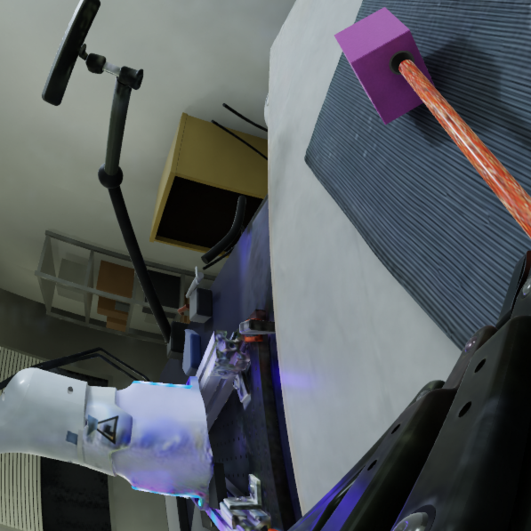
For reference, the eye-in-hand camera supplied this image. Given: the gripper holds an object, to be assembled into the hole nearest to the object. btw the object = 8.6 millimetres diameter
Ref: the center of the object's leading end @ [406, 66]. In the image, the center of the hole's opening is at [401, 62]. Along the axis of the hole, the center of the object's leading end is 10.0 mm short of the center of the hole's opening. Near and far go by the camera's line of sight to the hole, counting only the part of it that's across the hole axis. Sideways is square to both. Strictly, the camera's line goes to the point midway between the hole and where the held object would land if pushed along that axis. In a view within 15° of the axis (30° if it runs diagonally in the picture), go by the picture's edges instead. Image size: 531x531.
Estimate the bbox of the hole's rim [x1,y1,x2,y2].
[391, 52, 412, 72]
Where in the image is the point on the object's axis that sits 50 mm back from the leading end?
[443, 112]
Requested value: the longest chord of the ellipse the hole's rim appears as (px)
22 px
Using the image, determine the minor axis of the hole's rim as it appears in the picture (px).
19 px
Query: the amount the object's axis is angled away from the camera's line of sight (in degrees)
32°
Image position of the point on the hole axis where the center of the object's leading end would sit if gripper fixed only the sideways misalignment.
[408, 70]
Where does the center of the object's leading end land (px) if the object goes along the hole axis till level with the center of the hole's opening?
[399, 59]
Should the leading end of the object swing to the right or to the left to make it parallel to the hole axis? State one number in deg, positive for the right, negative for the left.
-1
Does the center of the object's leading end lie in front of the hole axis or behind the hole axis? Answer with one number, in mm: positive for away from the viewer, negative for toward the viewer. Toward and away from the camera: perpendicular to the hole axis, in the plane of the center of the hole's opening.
-2
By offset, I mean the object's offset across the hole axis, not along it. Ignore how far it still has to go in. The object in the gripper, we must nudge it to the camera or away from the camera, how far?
Away from the camera, 2 mm.
